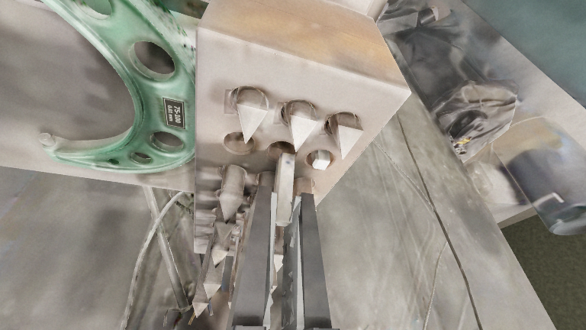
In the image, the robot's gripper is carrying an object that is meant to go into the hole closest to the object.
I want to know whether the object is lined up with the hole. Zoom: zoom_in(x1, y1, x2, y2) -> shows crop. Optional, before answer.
zoom_in(220, 130, 330, 240)
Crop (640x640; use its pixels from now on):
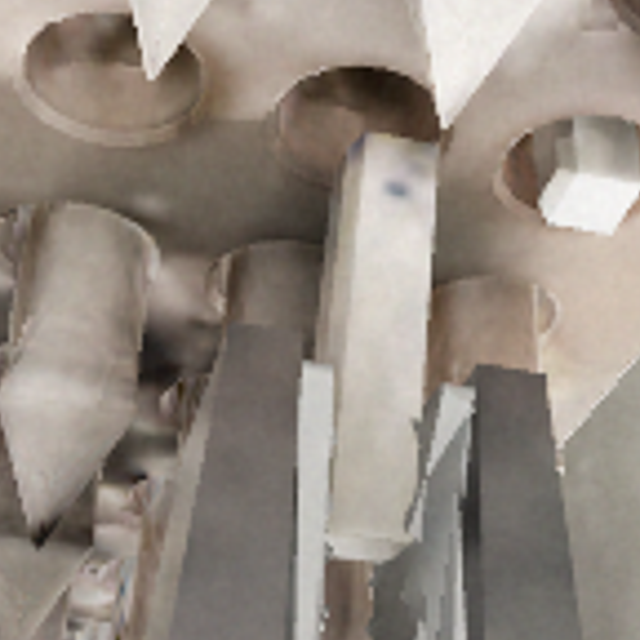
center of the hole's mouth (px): [358, 130]
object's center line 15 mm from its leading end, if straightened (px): [382, 344]
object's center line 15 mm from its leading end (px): [366, 362]

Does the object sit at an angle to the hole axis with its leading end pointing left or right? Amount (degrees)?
right, 4°
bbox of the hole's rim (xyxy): [271, 71, 445, 183]
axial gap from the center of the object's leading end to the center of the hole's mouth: 2.3 mm
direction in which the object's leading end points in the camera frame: [0.06, -0.89, 0.46]

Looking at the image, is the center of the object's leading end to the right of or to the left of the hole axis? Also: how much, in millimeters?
right, 1.8 mm

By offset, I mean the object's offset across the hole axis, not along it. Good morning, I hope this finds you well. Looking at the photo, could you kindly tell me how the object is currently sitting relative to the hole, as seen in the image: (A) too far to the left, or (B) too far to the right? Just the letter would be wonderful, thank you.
B
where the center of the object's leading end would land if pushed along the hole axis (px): [384, 131]
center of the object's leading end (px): [384, 157]

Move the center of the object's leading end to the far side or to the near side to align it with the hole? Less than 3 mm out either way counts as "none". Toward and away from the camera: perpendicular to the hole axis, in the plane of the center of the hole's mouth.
none

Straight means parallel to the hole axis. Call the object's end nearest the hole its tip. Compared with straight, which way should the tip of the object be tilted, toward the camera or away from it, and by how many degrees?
Away from the camera, 10°

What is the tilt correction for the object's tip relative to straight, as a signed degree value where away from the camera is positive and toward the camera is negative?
+10°
